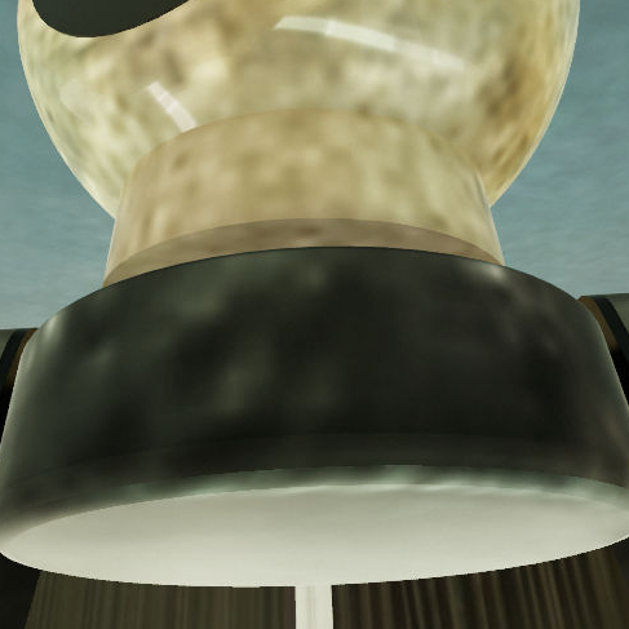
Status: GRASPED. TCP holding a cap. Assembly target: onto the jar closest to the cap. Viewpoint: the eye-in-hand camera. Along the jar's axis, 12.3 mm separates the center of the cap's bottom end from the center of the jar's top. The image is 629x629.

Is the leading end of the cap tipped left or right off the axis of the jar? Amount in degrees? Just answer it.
left, 1°
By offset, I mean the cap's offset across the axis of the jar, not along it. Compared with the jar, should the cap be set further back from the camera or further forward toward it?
Further back
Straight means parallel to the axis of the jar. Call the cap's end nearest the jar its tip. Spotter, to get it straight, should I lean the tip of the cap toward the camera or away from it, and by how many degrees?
Toward the camera, 7°
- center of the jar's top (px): (304, 307)
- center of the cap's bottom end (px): (310, 388)
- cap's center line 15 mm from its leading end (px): (318, 533)
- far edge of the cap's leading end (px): (313, 459)
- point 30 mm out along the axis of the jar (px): (313, 564)
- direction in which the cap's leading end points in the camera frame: [-0.03, -0.79, 0.62]
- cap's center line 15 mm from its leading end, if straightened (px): (316, 534)
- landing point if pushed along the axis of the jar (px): (307, 288)
